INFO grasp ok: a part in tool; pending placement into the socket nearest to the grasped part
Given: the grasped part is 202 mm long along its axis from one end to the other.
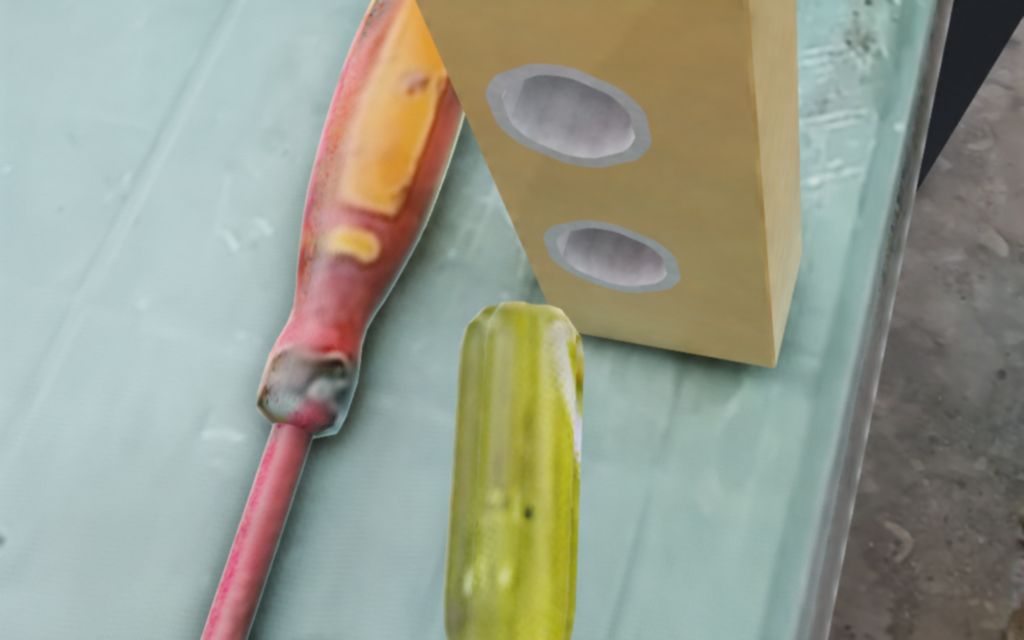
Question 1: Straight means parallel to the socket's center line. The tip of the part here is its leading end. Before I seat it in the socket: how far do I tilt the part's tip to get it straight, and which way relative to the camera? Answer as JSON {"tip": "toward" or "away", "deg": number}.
{"tip": "away", "deg": 5}
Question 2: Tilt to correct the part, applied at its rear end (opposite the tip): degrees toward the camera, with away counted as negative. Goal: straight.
5°
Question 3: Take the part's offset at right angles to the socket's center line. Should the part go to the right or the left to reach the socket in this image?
The left
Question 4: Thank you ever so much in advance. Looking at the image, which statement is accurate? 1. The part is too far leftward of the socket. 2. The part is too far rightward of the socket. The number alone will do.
2
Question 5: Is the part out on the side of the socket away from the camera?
Yes
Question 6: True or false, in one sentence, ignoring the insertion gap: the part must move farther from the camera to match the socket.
False, it must not move farther from the camera.
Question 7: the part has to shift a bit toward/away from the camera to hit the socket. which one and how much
toward, 9 mm
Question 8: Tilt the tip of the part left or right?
Right
